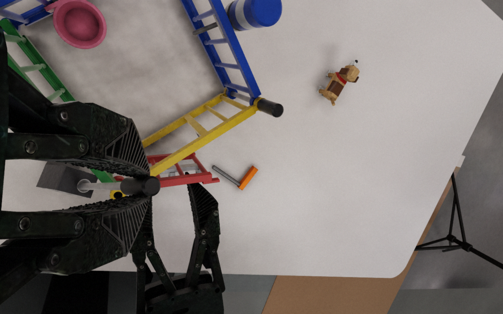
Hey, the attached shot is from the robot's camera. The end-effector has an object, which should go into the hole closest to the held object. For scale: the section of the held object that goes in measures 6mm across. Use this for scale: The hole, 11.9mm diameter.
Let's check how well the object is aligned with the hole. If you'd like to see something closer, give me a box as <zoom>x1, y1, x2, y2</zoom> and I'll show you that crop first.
<zoom>40, 120, 140, 220</zoom>
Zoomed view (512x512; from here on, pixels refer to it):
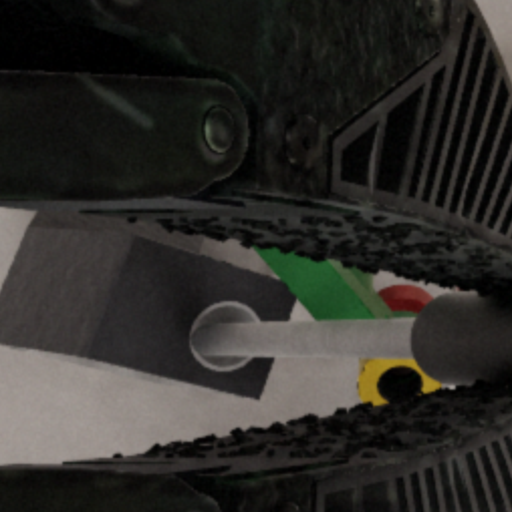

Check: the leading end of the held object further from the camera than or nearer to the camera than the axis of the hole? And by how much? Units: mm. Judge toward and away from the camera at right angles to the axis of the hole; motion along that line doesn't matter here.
nearer, 5 mm

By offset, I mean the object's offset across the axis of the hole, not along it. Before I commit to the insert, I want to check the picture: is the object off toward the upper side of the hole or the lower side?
It's off toward the lower side in the picture.

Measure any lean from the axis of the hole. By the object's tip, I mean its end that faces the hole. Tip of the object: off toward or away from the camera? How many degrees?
Away, 10°

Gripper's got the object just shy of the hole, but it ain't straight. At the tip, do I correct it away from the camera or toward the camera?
Toward

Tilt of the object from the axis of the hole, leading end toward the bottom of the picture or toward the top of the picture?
down

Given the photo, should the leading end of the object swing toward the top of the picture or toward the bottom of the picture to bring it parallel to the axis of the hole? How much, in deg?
up, 3°
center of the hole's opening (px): [226, 336]
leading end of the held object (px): [200, 339]
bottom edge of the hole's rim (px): [219, 366]
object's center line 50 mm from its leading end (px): [296, 339]
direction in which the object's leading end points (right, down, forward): [-0.73, 0.07, 0.68]
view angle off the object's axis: 16°

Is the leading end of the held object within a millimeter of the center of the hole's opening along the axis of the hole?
yes
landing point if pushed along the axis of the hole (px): [197, 339]
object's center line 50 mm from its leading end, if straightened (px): [343, 358]
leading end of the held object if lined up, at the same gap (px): [229, 336]
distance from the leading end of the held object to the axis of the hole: 5 mm
